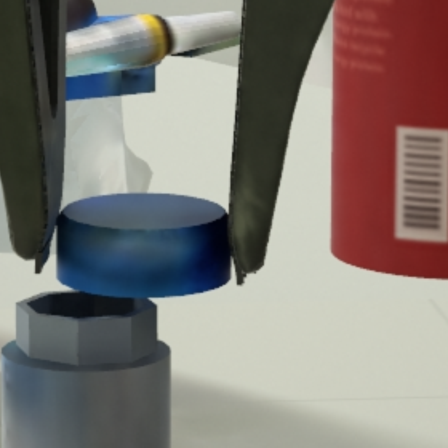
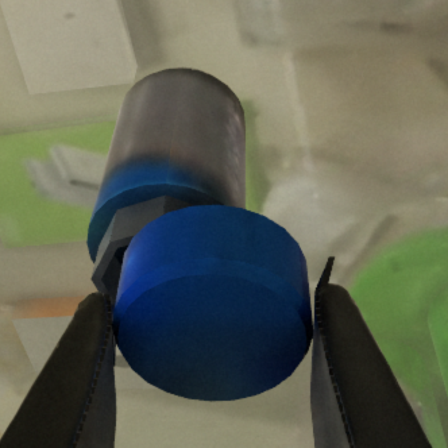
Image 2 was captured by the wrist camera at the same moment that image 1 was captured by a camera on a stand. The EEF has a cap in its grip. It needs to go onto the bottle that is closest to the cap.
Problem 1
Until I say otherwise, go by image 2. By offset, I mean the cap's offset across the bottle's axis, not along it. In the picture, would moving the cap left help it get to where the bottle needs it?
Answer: Yes
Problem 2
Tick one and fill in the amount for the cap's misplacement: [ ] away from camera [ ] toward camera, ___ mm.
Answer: Toward camera, 6.1 mm
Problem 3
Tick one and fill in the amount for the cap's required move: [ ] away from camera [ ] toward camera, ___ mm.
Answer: Away from camera, 6.1 mm
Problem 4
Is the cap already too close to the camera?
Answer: Yes
